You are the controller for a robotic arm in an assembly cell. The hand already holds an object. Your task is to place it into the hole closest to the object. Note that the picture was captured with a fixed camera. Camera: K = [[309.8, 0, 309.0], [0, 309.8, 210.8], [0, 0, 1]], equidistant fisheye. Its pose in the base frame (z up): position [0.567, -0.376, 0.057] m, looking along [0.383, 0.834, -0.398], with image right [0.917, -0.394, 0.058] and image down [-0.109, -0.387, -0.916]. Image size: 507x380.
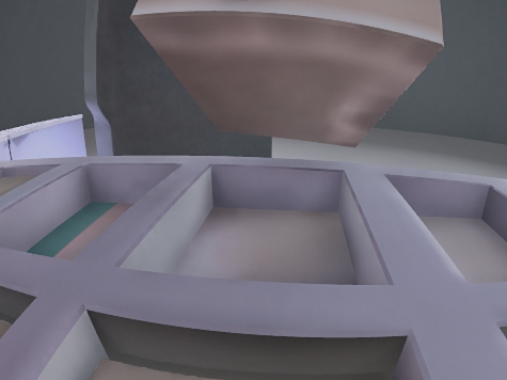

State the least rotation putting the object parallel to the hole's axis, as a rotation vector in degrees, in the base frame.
[22, -14, 0]
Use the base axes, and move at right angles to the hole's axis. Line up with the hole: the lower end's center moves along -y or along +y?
+y
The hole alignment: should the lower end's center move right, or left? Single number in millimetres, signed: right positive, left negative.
-3.2
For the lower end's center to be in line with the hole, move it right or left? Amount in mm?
left, 3.2 mm
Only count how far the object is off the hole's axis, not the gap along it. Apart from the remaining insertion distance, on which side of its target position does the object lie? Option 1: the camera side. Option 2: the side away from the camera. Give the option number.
1
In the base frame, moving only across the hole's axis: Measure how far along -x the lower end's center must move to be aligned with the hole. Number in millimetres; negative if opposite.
+1.7
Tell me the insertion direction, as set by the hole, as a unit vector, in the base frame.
[0.00, 0.00, -1.00]
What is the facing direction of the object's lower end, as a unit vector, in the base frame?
[-0.23, -0.37, -0.90]
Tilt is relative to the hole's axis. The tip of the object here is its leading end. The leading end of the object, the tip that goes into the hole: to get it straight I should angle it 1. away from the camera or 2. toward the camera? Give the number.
1
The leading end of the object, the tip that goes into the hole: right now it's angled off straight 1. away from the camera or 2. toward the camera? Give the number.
2
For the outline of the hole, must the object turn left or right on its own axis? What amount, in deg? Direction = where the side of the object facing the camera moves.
0°
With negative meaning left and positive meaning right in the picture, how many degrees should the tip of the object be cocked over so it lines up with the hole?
6°
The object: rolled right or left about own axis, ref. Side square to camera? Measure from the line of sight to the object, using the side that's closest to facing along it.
left
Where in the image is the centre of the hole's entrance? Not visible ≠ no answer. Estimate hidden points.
[265, 202]
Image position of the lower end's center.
[284, 102]
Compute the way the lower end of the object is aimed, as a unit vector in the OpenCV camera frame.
[-0.12, 0.99, -0.04]
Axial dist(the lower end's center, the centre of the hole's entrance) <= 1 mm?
no
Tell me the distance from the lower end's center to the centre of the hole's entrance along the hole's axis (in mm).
21.8 mm
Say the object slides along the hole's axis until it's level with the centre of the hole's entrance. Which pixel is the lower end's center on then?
[280, 211]
